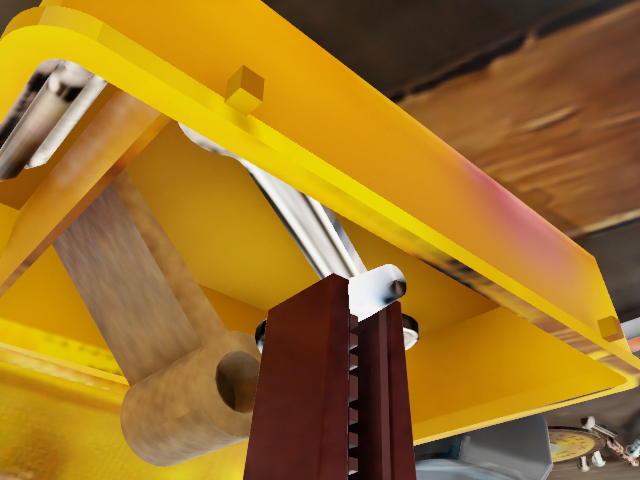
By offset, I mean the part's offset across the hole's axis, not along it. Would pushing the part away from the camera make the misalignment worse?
Yes

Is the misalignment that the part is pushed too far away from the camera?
Yes

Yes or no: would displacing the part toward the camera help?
Yes

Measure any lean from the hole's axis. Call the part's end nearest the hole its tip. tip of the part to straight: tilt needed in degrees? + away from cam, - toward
-3.8°

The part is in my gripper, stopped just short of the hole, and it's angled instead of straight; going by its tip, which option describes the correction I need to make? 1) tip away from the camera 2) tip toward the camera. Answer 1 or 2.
2

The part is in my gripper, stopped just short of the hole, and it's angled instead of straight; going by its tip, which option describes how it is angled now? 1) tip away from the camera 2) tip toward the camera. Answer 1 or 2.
1

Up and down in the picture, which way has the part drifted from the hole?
Up

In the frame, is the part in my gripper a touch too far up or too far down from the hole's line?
up

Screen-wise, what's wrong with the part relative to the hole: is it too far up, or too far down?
It's too far up on the screen.
